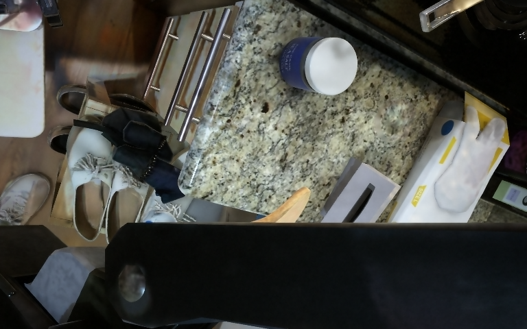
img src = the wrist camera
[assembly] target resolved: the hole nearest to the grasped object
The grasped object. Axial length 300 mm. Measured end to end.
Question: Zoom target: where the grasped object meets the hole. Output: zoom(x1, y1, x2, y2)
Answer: zoom(210, 100, 430, 320)
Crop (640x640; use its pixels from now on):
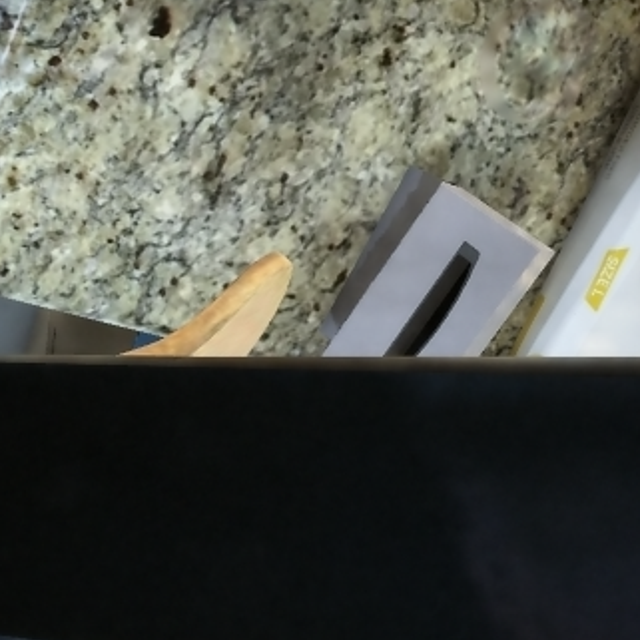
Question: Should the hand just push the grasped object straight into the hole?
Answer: No. Swing the grasped object's rear end 10.5 deg left, pivoting on its leading end. Then slide it straight in.
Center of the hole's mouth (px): (428, 317)
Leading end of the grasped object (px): (251, 336)
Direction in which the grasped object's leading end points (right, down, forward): [0.30, 0.05, 0.95]
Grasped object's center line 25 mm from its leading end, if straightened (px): (217, 340)
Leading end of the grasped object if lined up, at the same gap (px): (251, 333)
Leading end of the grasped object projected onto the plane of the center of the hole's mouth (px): (428, 319)
